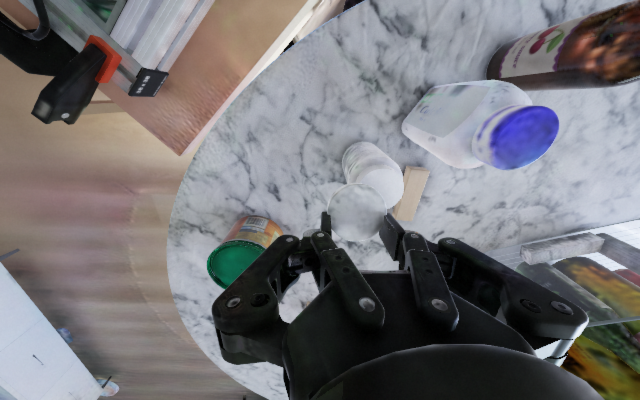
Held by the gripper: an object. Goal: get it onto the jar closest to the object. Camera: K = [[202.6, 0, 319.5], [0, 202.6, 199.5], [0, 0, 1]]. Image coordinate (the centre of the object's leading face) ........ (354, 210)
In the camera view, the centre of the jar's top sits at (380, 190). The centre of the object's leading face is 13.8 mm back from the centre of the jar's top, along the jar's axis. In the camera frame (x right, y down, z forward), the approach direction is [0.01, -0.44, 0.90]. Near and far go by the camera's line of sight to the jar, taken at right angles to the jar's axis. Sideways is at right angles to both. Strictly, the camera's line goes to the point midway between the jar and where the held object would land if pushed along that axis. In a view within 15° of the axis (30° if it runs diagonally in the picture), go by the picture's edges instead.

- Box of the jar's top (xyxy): [357, 168, 404, 211]
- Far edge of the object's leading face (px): (366, 233)
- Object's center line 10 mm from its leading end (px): (356, 212)
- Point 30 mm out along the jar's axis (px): (390, 206)
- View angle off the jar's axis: 28.2°
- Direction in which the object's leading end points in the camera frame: [-0.01, -0.13, 0.99]
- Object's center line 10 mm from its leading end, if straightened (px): (356, 216)
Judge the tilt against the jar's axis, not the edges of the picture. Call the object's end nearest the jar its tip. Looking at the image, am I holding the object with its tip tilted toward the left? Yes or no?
Yes
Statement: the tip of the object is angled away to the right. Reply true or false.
false
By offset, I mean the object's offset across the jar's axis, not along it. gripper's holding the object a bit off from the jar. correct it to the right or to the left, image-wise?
to the right
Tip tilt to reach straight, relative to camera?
16.1° toward the camera.
